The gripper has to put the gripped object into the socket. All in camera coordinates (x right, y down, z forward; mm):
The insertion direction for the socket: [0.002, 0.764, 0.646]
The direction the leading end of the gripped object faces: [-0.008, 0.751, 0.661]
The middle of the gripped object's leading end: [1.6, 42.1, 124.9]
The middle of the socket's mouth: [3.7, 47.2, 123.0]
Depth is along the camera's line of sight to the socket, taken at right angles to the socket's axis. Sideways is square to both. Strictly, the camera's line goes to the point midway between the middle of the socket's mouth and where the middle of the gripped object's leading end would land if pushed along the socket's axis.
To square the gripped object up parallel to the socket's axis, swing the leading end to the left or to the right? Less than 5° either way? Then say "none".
none
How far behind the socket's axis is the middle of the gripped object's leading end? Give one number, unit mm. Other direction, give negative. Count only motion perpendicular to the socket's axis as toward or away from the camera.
4.7
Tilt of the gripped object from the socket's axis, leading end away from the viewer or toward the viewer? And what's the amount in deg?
Away, 1.1°
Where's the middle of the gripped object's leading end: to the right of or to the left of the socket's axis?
Left
